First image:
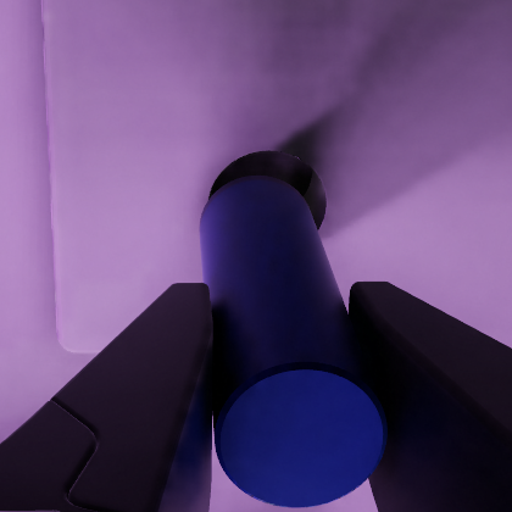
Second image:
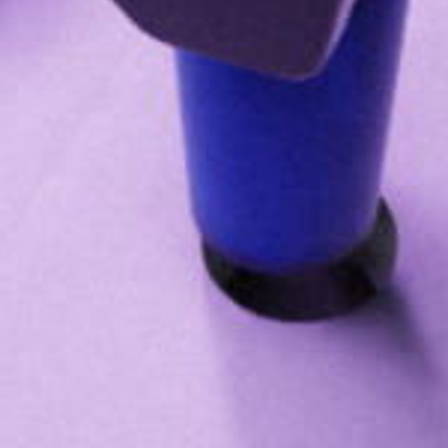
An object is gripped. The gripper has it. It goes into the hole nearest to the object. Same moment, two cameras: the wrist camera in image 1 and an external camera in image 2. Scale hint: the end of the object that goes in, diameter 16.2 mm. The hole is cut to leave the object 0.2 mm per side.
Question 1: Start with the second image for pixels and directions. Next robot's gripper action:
Move the object 0.14 cm to the right and 0.25 cm nearer to the camera. Then guide it straight in.
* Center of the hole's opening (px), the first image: (267, 206)
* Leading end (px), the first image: (255, 227)
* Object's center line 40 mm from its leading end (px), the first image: (285, 387)
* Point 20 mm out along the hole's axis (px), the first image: (282, 272)
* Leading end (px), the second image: (283, 199)
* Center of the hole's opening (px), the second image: (300, 236)
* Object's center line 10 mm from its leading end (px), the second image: (285, 121)
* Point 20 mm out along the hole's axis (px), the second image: (301, 73)
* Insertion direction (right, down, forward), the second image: [0.01, 0.47, 0.88]
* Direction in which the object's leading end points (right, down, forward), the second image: [-0.01, 0.47, 0.88]
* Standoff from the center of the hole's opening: 0.22 cm
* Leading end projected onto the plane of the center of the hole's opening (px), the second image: (283, 213)
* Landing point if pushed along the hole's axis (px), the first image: (254, 220)

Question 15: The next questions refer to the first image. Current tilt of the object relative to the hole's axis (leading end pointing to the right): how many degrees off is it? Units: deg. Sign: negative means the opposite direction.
0
